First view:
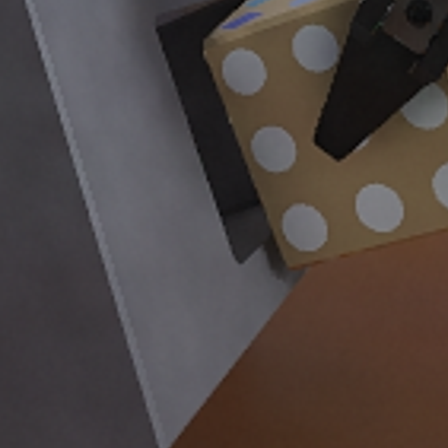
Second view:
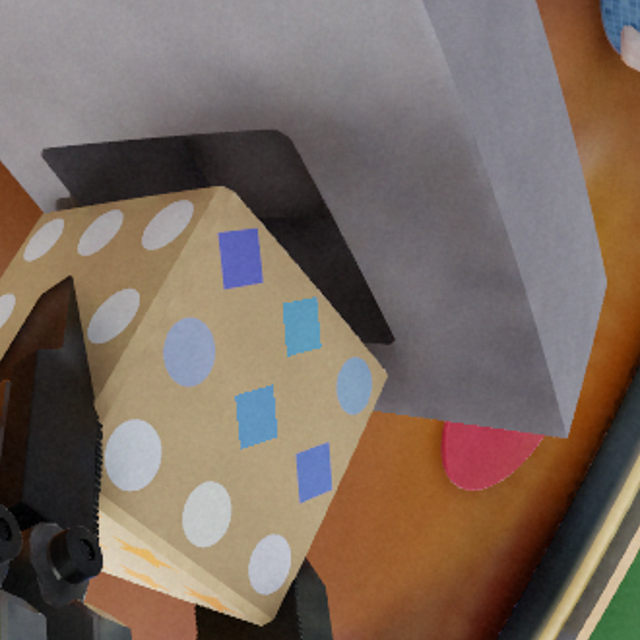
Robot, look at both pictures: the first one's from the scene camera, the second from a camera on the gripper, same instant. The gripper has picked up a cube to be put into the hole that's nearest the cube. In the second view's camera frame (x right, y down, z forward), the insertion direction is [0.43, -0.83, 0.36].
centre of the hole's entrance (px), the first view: [242, 106]
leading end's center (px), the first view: [272, 109]
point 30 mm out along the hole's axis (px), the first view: [349, 65]
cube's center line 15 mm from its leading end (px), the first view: [325, 93]
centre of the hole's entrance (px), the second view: [218, 245]
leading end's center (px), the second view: [214, 286]
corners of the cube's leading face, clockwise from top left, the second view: [43, 208], [231, 177], [394, 372], [202, 360]
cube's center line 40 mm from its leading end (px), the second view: [114, 468]
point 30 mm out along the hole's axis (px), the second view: [146, 379]
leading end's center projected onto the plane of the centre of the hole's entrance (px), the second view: [221, 273]
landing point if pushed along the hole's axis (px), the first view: [261, 113]
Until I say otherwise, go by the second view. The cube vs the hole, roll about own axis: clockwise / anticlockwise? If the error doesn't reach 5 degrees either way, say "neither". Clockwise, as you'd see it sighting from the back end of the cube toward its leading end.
anticlockwise
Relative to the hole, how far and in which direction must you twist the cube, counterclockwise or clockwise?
Twist it 10° clockwise.
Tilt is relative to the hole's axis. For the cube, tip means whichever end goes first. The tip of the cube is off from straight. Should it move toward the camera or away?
away
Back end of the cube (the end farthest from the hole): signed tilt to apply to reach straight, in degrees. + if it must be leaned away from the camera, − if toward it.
-4°
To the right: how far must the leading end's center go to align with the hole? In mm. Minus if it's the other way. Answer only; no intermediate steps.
-3
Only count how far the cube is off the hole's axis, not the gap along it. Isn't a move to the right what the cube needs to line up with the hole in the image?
No
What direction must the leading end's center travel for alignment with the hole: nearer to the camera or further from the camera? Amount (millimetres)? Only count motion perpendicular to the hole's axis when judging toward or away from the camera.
nearer, 9 mm
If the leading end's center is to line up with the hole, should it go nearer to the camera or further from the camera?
nearer
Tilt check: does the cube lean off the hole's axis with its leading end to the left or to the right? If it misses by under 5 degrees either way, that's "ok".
ok
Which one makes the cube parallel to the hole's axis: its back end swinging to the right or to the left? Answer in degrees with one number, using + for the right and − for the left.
1
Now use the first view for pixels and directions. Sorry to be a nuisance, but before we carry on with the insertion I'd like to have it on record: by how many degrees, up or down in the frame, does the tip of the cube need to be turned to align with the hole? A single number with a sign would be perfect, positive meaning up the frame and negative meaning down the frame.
-3°
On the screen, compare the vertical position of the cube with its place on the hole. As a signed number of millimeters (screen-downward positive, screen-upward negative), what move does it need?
-3 mm
